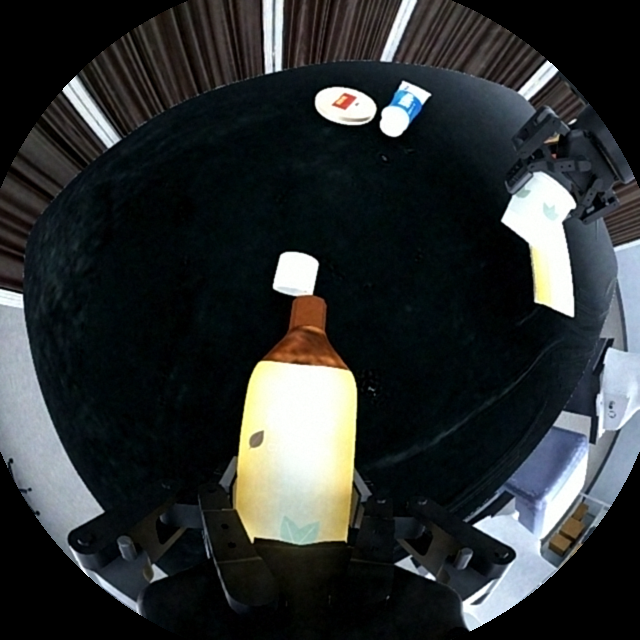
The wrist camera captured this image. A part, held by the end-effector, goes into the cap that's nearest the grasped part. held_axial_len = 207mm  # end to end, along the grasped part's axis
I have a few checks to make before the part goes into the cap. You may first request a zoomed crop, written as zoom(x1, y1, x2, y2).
zoom(240, 250, 430, 440)
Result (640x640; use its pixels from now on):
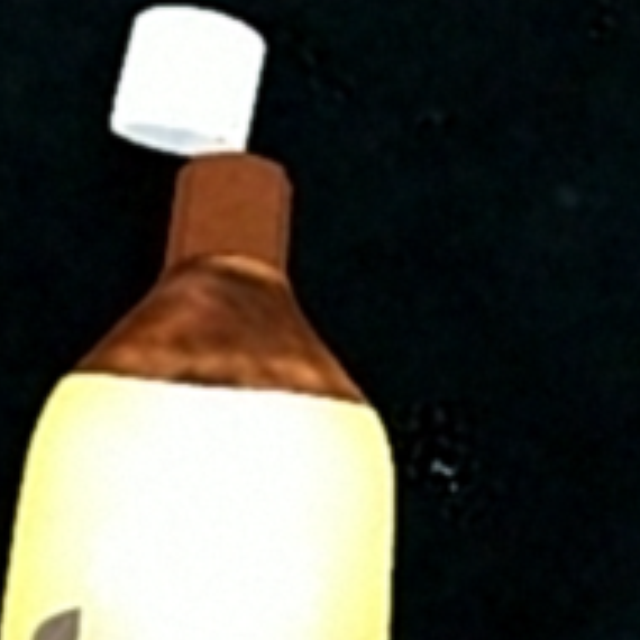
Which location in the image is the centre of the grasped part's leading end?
(235,179)
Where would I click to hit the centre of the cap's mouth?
(176,140)
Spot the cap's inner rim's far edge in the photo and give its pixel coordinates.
(176,151)
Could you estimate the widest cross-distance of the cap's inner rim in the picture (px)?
115 px
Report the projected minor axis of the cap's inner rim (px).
23 px
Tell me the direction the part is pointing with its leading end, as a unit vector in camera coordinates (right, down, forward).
[0.07, -0.90, 0.43]
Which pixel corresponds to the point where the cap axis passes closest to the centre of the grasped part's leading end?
(169,171)
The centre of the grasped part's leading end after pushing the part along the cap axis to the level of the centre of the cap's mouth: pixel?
(241,146)
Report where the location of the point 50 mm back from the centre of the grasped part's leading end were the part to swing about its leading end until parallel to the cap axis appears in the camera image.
(187,420)
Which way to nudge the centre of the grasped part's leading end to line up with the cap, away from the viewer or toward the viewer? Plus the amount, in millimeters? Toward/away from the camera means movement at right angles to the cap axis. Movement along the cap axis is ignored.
Unclear from this view: probably between 3 mm toward and 12 mm away. I'd look again from closer, or from another side.
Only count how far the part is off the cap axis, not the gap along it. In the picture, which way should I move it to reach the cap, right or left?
left
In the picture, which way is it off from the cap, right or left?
right
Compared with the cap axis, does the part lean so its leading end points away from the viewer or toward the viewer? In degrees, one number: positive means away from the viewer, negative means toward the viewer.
20.1
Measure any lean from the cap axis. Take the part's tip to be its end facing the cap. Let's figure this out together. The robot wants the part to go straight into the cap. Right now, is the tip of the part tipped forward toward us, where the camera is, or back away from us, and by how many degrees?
Back away from us, 20.1 degrees.
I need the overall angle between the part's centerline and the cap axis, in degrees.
20.5 degrees
